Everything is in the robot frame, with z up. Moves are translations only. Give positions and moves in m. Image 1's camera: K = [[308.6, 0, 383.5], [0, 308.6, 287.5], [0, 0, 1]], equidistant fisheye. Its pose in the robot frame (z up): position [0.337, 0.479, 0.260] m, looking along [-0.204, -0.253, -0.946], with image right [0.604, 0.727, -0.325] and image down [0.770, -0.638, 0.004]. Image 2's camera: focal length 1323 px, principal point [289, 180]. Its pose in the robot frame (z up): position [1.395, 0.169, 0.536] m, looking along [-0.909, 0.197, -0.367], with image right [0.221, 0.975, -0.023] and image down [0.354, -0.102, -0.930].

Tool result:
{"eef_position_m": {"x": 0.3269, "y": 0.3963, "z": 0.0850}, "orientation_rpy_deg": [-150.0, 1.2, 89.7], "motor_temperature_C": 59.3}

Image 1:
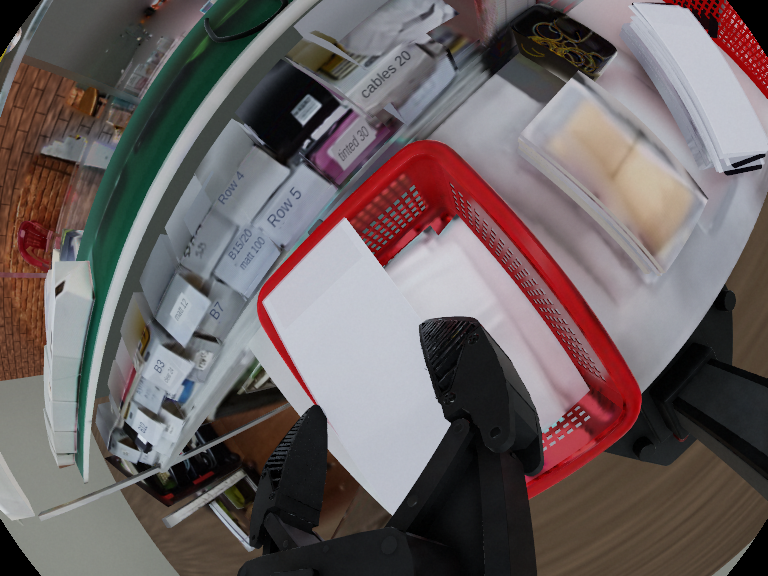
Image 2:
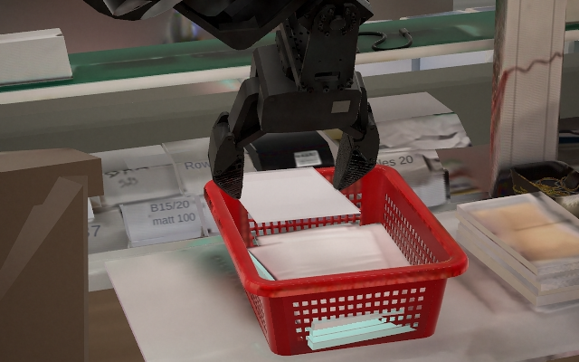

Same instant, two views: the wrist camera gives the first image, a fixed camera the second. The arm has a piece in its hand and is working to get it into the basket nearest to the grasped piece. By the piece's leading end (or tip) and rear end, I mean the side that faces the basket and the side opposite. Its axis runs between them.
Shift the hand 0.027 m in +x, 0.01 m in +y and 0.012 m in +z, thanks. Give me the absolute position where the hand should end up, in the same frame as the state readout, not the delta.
{"x": 0.3539, "y": 0.4063, "z": 0.0970}
